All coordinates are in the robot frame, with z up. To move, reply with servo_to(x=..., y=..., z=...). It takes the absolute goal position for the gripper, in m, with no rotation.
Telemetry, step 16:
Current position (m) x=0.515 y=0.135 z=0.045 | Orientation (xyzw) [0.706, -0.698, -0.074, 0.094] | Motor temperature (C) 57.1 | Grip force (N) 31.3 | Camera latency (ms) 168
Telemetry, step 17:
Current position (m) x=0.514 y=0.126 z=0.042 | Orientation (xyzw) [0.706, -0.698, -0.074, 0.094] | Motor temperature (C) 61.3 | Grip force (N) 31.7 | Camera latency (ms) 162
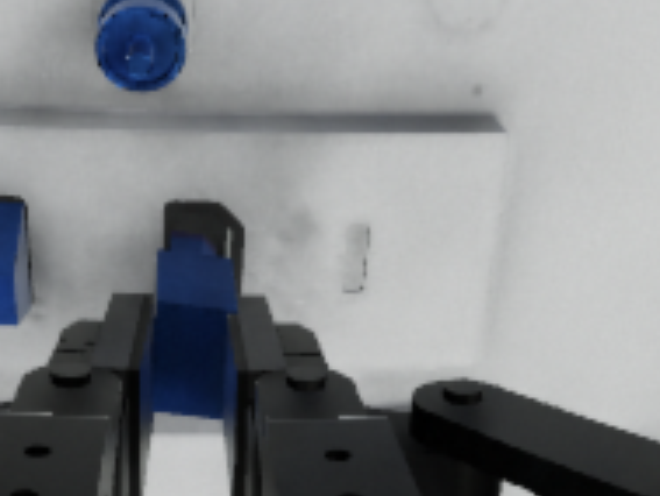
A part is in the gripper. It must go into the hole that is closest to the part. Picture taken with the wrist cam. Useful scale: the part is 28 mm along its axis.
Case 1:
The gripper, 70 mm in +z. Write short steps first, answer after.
Now at x=0.514 y=0.126 z=0.042
Move by x=0.000 y=0.000 z=0.070
x: 0.514 + 0.000 = 0.514
y: 0.126 + 0.000 = 0.126
z: 0.042 + 0.070 = 0.112
Final answer: servo_to(x=0.514, y=0.126, z=0.112)

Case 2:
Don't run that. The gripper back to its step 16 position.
servo_to(x=0.515, y=0.135, z=0.045)
